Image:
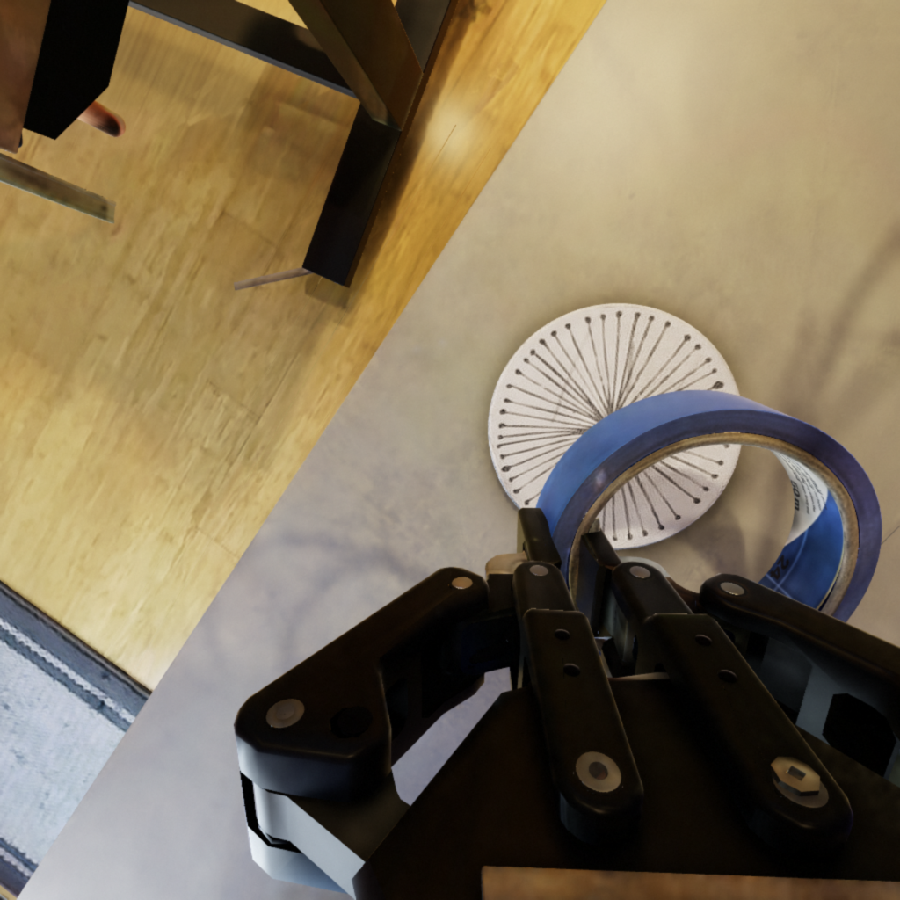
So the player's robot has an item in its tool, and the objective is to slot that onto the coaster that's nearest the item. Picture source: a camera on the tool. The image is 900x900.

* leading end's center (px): [675, 526]
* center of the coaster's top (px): [610, 430]
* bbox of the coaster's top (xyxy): [487, 303, 744, 549]
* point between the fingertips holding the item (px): [551, 536]
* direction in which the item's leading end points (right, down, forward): [0.01, -0.33, 0.95]
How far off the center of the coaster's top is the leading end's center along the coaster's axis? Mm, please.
Hard to tell when looking along the axis: probably 45 to 69 mm. A look from the side would help.
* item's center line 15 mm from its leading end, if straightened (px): [688, 540]
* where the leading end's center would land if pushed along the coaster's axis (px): [646, 493]
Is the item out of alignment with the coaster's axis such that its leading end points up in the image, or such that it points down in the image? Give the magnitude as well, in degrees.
11° up
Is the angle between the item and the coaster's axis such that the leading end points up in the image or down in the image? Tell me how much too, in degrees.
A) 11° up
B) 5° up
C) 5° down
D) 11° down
A
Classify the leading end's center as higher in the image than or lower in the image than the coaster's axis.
lower
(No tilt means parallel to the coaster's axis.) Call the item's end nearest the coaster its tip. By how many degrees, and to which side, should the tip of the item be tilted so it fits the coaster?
9° to the right
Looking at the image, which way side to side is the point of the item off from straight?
Left
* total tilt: 14°
